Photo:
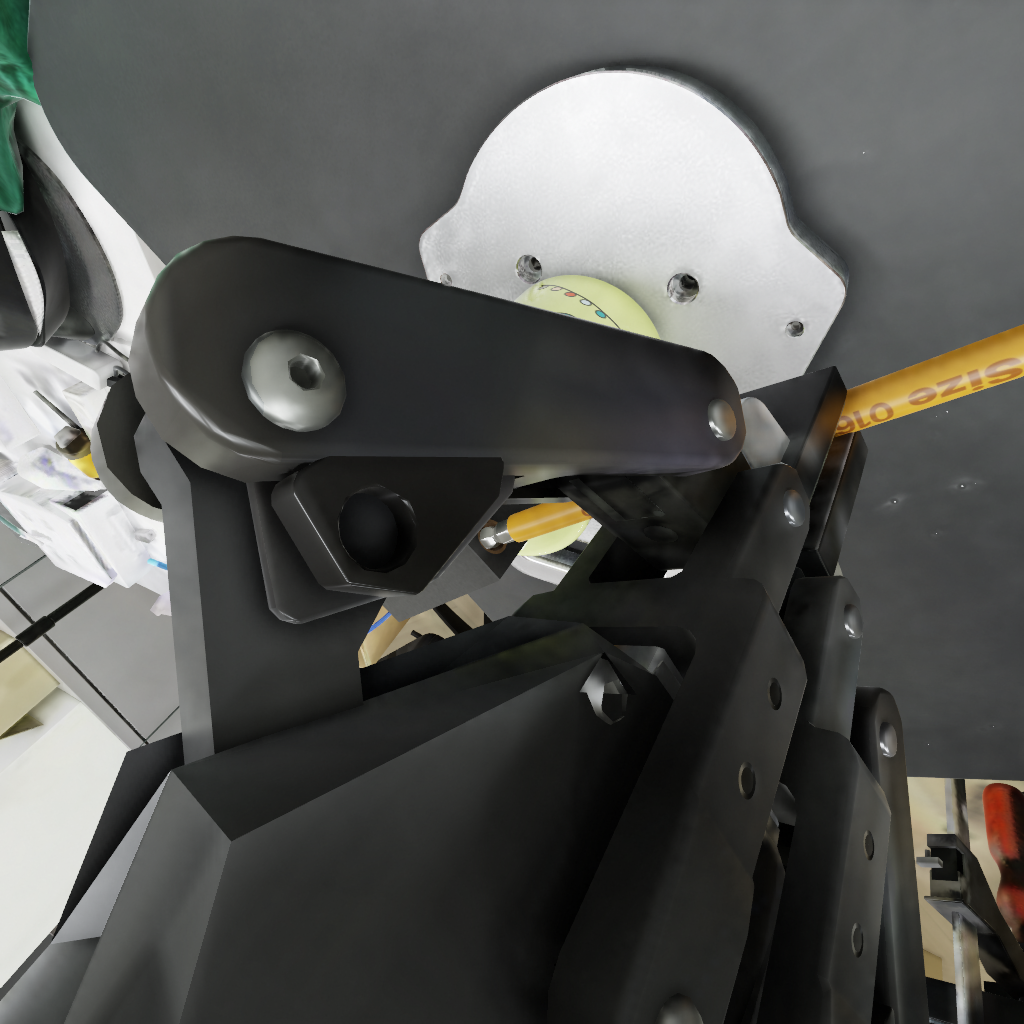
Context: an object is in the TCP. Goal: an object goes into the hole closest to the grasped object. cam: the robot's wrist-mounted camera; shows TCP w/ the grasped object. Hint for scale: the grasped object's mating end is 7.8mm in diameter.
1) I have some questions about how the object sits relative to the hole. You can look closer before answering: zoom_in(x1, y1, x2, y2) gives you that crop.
zoom_in(430, 480, 560, 610)
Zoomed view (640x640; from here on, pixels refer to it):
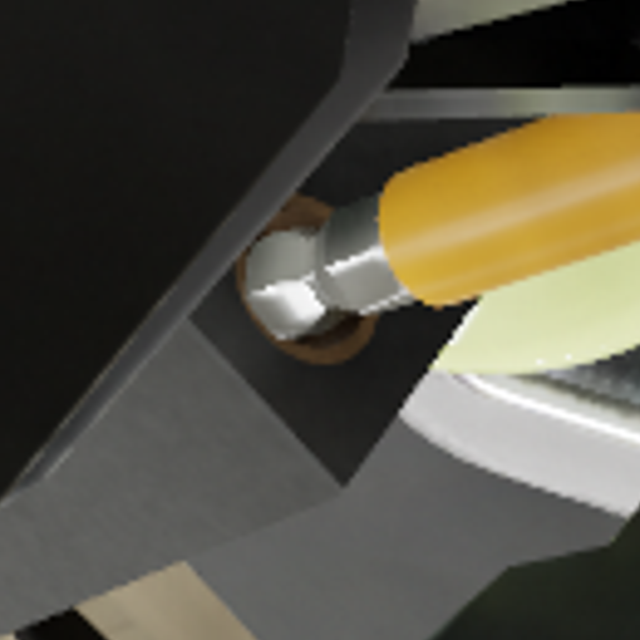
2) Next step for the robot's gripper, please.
Swing the object's tail end 6 degrees toward the top of the picture and 9 degrees toward the viewer, pivoting on its leading end. Shift the object 3.8 mm away from the viewer. Then slide it straight in.
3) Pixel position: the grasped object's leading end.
[271, 292]
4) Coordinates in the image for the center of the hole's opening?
[308, 278]
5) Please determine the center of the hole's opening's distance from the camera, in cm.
16.5 cm
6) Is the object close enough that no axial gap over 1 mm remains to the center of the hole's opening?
Yes
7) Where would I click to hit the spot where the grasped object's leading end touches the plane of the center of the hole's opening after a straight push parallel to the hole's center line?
[261, 297]
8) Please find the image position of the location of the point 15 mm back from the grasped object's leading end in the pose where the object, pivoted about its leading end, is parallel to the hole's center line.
[432, 208]
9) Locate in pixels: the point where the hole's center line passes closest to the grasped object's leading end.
[317, 273]
